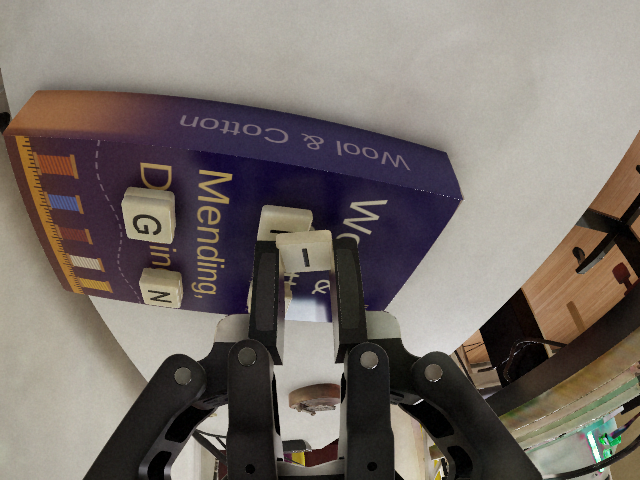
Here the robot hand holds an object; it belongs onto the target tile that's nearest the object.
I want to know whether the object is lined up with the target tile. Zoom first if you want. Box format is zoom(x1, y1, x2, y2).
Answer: zoom(230, 160, 390, 320)
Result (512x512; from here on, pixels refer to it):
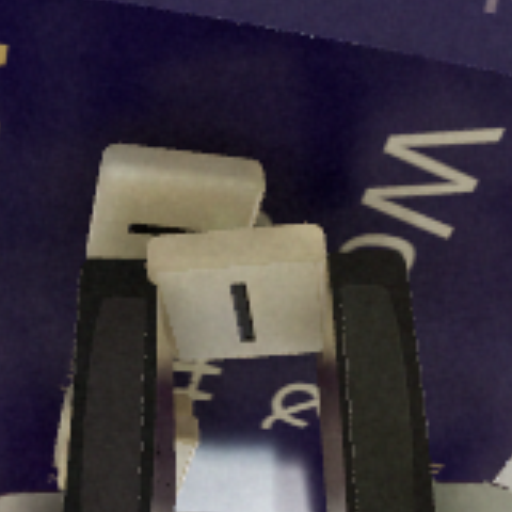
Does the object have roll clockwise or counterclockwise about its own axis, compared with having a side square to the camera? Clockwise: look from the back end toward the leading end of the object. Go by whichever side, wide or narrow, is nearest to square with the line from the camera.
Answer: Counterclockwise
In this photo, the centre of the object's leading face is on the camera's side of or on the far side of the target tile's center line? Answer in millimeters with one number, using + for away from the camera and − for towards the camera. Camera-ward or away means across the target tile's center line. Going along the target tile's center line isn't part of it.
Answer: -0.5
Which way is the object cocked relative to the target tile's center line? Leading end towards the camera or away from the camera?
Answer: Towards
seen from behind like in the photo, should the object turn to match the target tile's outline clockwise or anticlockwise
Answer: clockwise
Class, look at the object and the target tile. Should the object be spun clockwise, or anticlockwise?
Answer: clockwise
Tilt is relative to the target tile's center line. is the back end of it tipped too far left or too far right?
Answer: left
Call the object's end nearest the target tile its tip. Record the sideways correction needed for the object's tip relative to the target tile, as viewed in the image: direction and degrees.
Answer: Left, 3°
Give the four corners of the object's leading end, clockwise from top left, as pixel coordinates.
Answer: (144, 235), (322, 220), (330, 324), (173, 336)
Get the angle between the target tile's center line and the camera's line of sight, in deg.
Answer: 46 deg
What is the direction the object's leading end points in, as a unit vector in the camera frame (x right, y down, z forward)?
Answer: [-0.04, -0.77, 0.63]
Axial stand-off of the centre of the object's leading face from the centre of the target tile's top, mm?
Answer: 8.9 mm
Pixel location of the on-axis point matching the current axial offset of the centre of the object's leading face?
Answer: (174, 289)
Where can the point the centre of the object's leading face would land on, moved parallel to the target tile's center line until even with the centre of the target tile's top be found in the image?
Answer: (238, 226)
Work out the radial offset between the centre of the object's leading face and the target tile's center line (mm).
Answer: 7.9 mm
